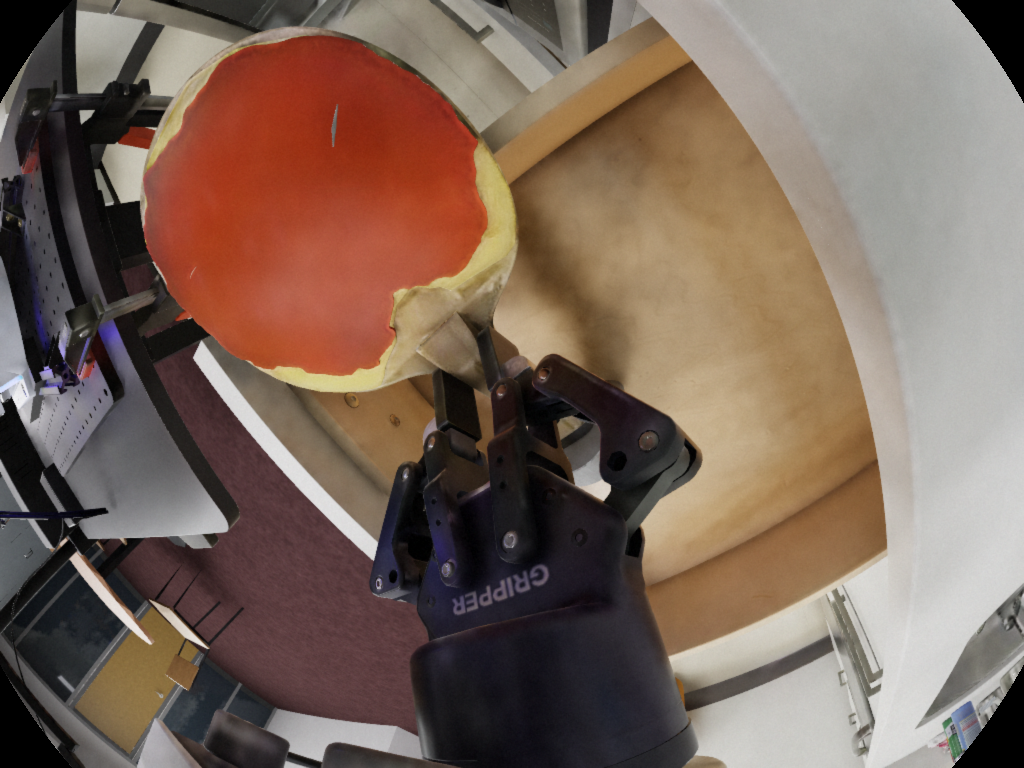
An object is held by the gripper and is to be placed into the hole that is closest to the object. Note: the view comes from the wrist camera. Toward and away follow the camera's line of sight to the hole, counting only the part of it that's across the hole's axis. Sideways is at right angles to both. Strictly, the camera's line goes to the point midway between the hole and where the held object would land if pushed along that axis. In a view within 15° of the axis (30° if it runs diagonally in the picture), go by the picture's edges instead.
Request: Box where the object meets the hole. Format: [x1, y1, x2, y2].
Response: [350, 270, 600, 520]
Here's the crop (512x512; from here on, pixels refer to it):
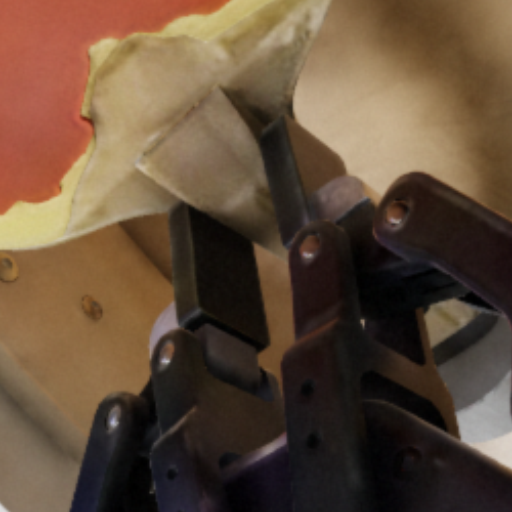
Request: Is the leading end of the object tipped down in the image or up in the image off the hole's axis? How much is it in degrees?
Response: down, 1 degree
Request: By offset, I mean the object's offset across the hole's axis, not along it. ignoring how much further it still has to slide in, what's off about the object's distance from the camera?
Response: it's too far
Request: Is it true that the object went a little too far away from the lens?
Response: Yes
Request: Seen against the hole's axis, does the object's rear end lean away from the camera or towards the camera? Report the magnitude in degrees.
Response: away, 1 degree
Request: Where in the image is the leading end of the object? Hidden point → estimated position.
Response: [442, 306]
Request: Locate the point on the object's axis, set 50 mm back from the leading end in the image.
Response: [331, 224]
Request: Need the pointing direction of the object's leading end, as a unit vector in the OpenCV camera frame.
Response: [0.65, 0.48, 0.60]
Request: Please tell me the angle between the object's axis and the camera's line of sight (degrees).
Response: 44 degrees
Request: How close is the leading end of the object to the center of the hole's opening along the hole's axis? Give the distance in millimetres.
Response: 1.7 mm
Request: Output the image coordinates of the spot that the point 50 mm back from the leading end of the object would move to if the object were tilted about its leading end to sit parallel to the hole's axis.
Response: [331, 226]
